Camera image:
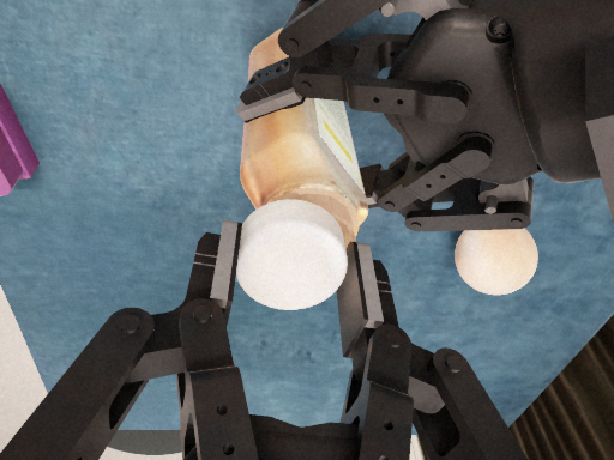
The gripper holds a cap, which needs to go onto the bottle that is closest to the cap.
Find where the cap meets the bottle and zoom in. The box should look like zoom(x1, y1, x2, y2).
zoom(130, 100, 360, 330)
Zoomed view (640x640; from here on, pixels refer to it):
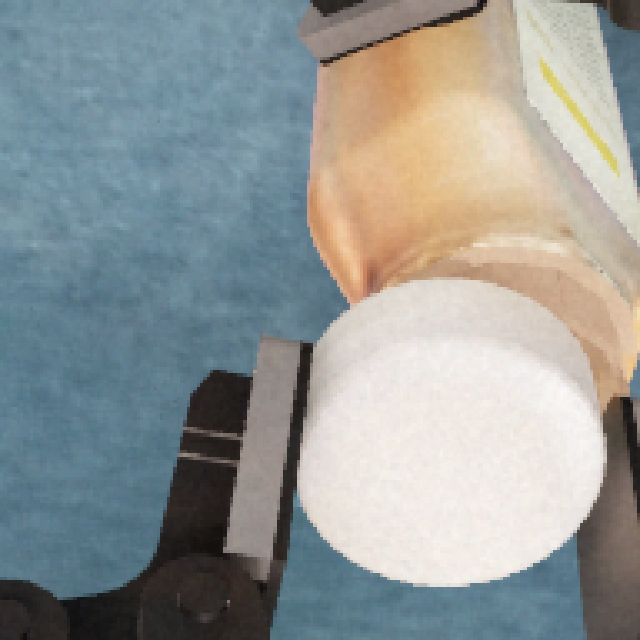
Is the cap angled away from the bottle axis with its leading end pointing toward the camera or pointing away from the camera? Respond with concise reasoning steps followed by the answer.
Leading end at [447, 403]
10 mm back along its center line: [450, 448]
If it were straight, that would be at [448, 456]
The difference has a component of 7.4 px toward the camera
At about 5.25 px/mm, that's 7.4 / 5.25 = 1.4 mm
Its rear end leans asin(1.4 / 10) = 8° that way, so its leading end points away from the camera
=> Away
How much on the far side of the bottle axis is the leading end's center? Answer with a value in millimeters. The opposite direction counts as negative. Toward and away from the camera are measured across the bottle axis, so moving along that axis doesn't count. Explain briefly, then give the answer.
Leading end at [447, 403], bottle at [505, 403]
Gap along the axis ≈ 4.9 mm
Pushed straight on, it lands at [446, 379]
Its miss has a component of 27.1 px toward the camera
Scale that way ≈ 5.09 px/mm
Offset = 27.1 / 5.09 = 5.3 mm
=> -5.3
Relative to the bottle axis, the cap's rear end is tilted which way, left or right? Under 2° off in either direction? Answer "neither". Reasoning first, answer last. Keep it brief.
Leading end at [447, 403]
10 mm back along its center line: [450, 448]
If it were straight, that would be at [448, 456]
The difference has a component of 1.7 px right
At about 7.59 px/mm, that's 1.7 / 7.59 = 0.2 mm
Its rear end leans asin(0.2 / 10) = 1° that way, so its leading end points left
=> neither
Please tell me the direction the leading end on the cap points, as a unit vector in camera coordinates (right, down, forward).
[-0.07, -0.56, 0.82]
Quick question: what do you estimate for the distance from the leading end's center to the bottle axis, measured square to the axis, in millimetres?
9.8 mm
